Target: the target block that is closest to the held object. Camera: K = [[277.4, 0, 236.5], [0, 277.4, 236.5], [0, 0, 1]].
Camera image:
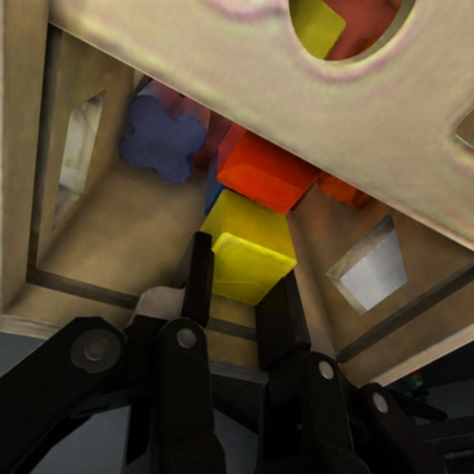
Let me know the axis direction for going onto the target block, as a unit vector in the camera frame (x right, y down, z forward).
[-0.03, -0.63, 0.77]
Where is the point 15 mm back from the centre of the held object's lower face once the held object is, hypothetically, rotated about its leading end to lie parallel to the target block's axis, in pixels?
[240, 249]
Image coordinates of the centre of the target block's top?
[244, 204]
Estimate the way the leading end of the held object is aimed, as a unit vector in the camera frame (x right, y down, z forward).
[-0.02, -0.66, 0.75]
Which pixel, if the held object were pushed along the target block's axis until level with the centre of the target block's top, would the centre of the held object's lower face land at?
[238, 209]
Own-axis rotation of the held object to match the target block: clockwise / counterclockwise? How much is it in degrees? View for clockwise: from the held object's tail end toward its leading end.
1° clockwise
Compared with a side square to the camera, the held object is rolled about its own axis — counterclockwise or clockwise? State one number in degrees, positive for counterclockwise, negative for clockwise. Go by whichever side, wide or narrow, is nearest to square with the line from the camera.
-31
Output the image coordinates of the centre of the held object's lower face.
[239, 227]
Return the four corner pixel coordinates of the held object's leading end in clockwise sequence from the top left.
[224, 186], [287, 215], [251, 259], [194, 237]
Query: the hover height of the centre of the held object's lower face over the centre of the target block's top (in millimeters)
14
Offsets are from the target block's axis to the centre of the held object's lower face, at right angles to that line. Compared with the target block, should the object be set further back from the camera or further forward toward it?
Further forward
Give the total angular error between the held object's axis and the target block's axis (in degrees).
2
